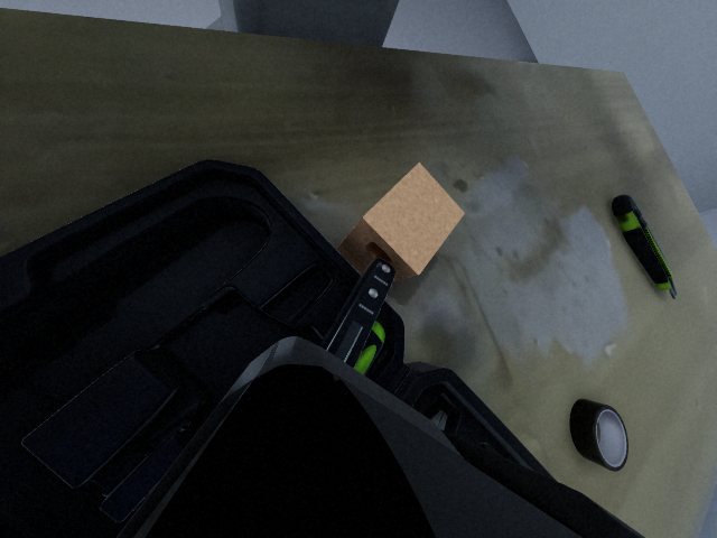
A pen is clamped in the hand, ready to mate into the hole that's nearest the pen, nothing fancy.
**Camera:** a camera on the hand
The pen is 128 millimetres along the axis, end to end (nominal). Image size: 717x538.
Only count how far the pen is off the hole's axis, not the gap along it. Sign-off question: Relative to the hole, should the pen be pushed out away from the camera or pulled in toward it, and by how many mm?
Out away from the camera, 3.3 mm
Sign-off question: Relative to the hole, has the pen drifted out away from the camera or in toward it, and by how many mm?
In toward the camera, 3.3 mm
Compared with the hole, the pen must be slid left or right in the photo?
Left
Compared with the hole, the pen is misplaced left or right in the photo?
Right
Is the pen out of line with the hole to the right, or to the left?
right
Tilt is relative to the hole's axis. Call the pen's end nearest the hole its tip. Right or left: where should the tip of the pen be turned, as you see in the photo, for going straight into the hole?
right
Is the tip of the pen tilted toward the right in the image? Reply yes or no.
no
